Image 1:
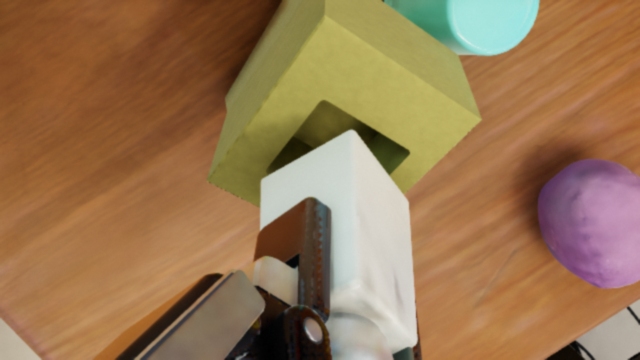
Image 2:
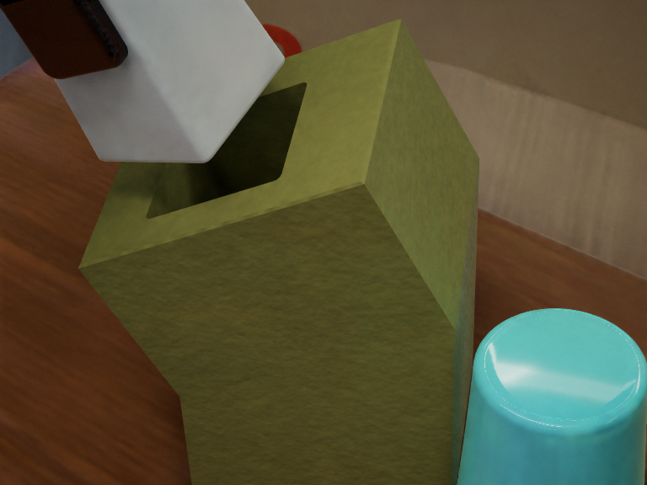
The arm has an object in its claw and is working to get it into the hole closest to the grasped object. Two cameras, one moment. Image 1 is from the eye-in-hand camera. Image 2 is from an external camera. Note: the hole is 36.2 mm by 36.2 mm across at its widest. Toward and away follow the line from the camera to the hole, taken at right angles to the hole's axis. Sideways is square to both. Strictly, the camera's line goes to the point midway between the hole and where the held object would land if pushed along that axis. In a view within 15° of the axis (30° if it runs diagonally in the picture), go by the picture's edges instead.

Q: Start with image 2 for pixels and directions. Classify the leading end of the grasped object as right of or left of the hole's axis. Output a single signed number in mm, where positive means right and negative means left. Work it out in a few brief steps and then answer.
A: Leading end at (193, 112), hole at (227, 149)
Gap along the axis ≈ 12.9 mm
Pushed straight in, it lands at (221, 153)
Its miss has a component of 6.9 px left
Scale that way ≈ 4.3 px/mm
Offset = 6.9 / 4.3 = 1.6 mm
Answer: -1.6
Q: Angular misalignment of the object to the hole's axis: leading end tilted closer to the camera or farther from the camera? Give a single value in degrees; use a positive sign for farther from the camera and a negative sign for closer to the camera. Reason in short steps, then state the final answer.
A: Leading end at (193, 112)
20 mm back along its center line: (150, 43)
If it were straight, that would be at (147, 44)
The difference has a component of 0.8 px closer to the camera
At about 1.84 px/mm, that's 0.8 / 1.84 = 0.4 mm
Its rear end leans asin(0.4 / 20) = 1° that way, so its leading end points farther from the camera
Answer: +1
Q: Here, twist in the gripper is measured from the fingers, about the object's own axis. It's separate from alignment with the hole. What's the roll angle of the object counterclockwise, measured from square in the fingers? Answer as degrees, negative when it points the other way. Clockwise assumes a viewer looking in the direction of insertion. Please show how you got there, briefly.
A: Across its leading end, its midline runs from (152, 164) to (232, 62)
Square in the fingers, that would run from (161, 164) to (223, 62)
So it's rolled about 9° clockwise
Answer: -9
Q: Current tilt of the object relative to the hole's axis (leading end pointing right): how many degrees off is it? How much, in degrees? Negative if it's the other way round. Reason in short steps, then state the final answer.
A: Leading end at (193, 112)
20 mm back along its center line: (150, 43)
If it were straight, that would be at (147, 44)
The difference has a component of 2.7 px right
At about 4.52 px/mm, that's 2.7 / 4.52 = 0.6 mm
Its rear end leans asin(0.6 / 20) = 2° that way, so its leading end points left
Answer: -2
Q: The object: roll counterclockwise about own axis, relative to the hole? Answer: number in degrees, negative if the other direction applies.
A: -22
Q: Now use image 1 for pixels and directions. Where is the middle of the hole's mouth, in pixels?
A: (336, 162)
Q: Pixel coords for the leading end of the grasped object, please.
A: (335, 190)
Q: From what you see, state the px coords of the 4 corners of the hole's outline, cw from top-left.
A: (322, 98), (412, 152), (348, 216), (264, 172)
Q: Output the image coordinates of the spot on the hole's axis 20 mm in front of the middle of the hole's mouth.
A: (336, 201)
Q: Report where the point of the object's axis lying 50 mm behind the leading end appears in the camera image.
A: (339, 315)
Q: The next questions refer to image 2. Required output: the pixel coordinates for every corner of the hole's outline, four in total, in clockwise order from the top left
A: (180, 123), (308, 80), (280, 179), (144, 220)
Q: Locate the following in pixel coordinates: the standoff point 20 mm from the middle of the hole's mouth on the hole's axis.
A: (183, 84)
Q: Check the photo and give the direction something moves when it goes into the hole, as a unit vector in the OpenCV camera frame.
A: [0.46, 0.70, 0.55]
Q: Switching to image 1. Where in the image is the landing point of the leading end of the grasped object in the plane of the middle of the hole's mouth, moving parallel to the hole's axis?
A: (335, 166)
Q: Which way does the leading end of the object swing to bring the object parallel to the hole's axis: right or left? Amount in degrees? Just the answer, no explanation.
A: Right, 1°
